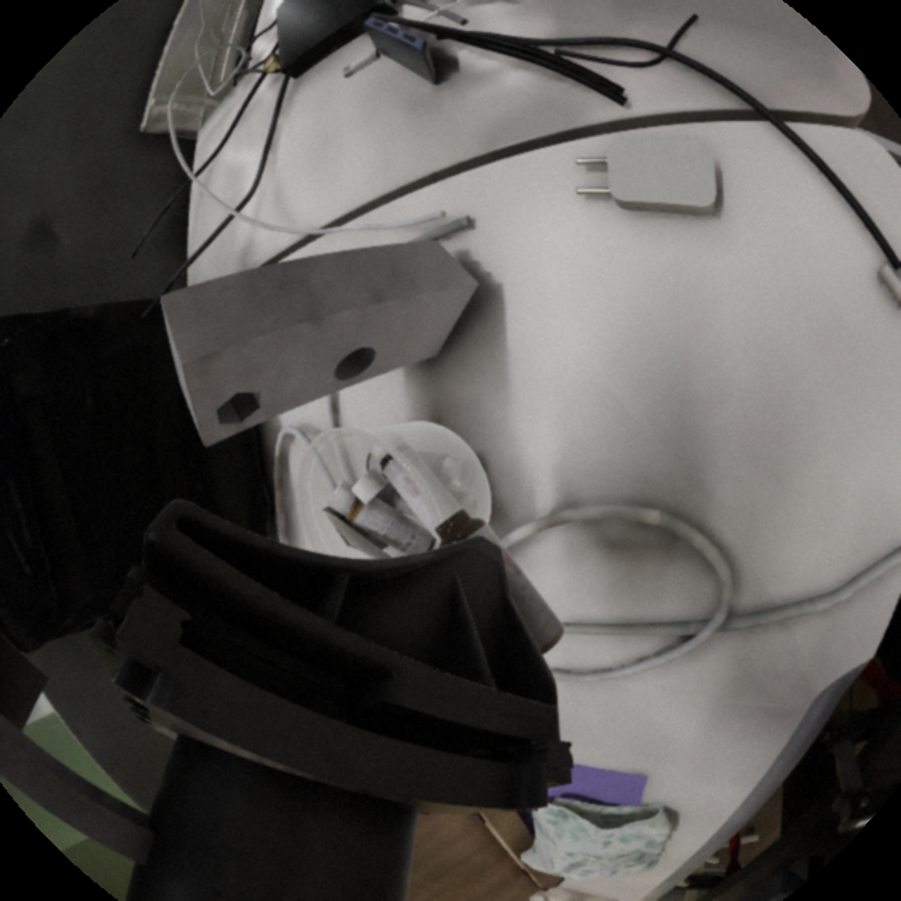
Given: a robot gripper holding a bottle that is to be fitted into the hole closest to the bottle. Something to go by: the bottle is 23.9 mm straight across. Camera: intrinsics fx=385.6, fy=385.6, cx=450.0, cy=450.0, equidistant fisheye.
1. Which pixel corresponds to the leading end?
[449, 519]
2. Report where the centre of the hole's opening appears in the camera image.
[355, 364]
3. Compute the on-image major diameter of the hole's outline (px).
48 px
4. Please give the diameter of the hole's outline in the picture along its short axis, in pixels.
22 px
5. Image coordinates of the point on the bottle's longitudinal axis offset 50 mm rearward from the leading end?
[517, 610]
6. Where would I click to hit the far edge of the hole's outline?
[360, 373]
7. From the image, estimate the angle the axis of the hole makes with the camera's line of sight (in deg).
62°
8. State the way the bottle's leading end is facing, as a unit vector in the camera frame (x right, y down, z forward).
[-0.59, -0.79, 0.20]
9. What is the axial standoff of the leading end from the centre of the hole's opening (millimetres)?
91.3 mm
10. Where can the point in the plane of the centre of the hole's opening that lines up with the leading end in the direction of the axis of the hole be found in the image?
[340, 361]
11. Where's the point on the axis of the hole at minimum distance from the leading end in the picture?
[459, 512]
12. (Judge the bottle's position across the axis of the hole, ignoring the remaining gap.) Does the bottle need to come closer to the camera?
No.
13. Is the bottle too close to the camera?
Yes.
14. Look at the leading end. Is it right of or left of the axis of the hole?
left
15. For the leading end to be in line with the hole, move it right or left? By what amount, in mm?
right, 5.4 mm
